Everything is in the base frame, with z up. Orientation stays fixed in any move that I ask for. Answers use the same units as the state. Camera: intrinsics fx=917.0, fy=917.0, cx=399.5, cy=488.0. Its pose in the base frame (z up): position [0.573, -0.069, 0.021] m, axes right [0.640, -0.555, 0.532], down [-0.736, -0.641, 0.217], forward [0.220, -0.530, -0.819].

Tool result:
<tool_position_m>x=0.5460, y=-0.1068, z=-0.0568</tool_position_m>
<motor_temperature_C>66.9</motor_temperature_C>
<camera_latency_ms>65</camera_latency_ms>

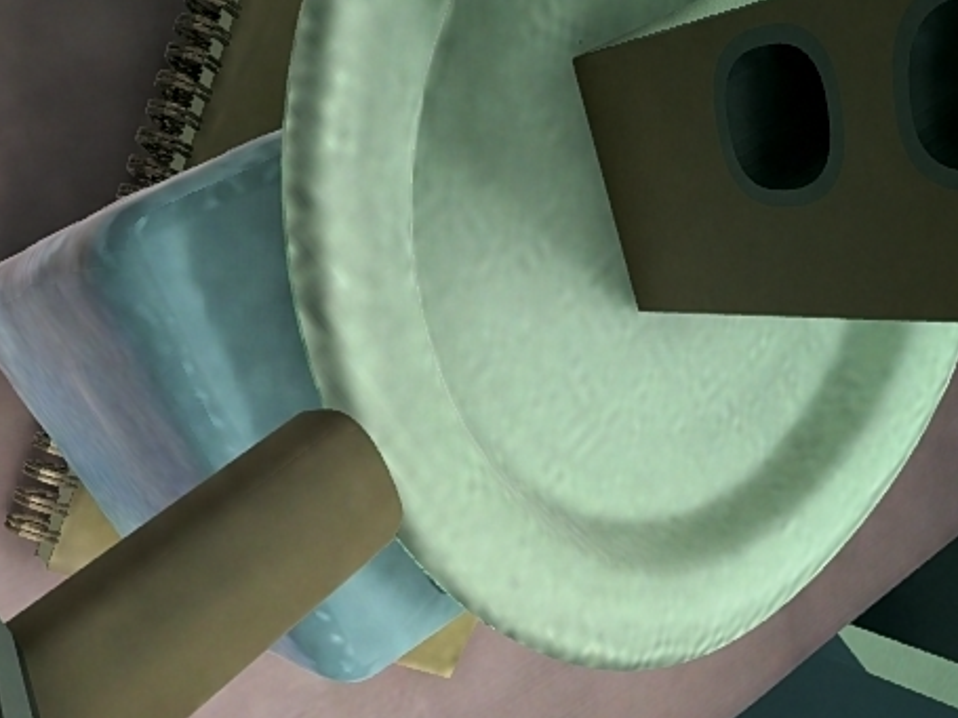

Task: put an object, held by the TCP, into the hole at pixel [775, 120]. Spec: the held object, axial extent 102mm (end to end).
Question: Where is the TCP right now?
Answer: x=0.5460, y=-0.1068, z=-0.0568
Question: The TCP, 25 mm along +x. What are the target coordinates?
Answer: x=0.5710, y=-0.1068, z=-0.0568
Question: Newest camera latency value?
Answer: 65 ms
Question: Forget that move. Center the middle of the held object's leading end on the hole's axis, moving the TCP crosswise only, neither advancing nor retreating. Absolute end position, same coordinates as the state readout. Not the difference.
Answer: x=0.5490, y=-0.0975, z=-0.0625
